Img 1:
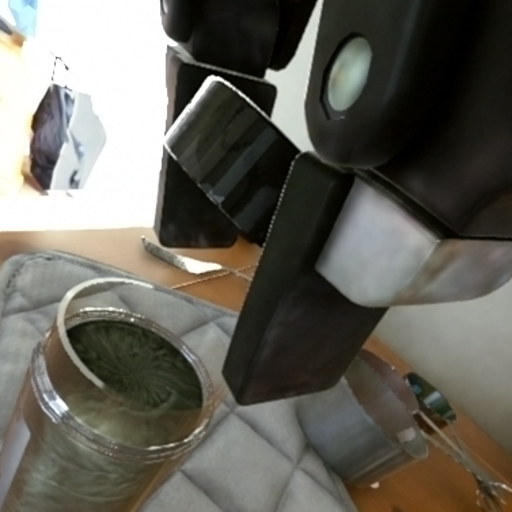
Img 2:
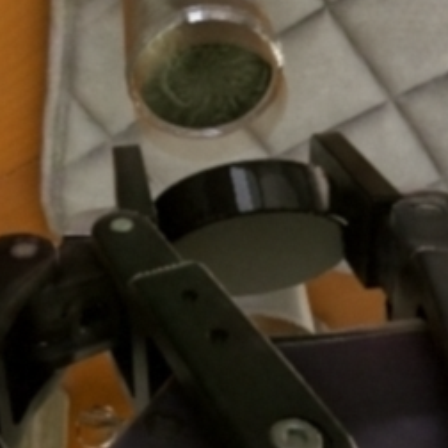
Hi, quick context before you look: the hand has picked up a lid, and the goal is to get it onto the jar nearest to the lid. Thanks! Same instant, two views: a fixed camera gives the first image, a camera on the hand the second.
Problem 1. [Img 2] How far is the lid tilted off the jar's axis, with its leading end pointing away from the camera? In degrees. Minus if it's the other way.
-15

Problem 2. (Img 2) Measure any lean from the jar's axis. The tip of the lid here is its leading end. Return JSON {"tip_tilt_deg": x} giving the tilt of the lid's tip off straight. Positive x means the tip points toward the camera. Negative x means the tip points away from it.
{"tip_tilt_deg": 15}

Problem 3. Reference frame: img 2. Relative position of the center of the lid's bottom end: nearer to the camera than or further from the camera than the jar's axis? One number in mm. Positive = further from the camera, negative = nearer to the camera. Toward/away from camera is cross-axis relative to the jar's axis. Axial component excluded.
10.1

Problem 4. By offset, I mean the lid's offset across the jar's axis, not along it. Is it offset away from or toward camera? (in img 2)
Away
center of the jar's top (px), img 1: [155, 338]
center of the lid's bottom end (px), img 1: [254, 229]
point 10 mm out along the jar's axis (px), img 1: [175, 305]
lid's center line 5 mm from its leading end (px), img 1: [272, 209]
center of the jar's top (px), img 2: [209, 104]
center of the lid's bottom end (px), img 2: [240, 211]
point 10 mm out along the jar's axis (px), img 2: [214, 129]
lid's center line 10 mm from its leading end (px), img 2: [249, 250]
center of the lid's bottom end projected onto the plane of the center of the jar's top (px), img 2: [223, 132]
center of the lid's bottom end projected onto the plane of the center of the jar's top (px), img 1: [187, 331]
